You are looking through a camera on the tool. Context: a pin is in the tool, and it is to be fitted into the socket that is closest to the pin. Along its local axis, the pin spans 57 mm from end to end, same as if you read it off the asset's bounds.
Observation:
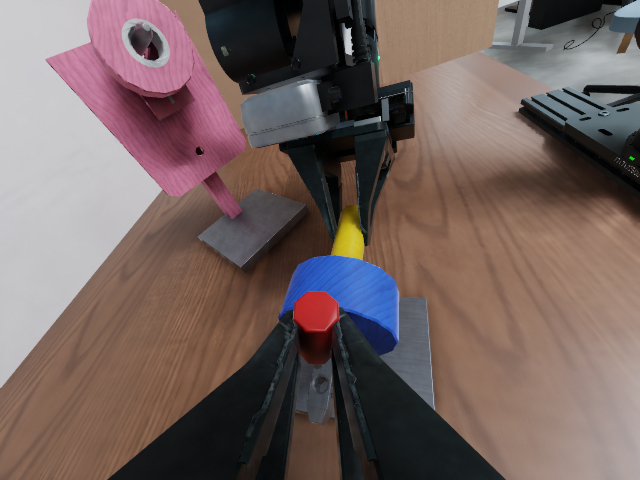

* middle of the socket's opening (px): (320, 383)
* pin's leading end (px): (317, 366)
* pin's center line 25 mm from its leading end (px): (317, 347)
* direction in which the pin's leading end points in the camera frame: [0.00, 0.69, 0.72]
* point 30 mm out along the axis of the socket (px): (299, 364)
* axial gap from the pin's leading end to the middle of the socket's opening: 1.05 cm
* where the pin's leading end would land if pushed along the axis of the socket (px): (323, 373)
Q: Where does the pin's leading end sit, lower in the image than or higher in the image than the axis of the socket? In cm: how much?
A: 0.46 cm higher
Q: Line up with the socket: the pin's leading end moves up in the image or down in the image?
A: down
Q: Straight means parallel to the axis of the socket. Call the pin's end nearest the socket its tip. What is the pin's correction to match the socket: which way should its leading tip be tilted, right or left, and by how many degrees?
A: Right, 17 degrees
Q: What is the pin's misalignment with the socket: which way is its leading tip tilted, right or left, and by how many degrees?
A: Left, 17 degrees
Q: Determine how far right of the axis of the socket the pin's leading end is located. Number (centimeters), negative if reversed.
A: 0.17
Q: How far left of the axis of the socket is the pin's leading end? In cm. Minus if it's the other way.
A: -0.17
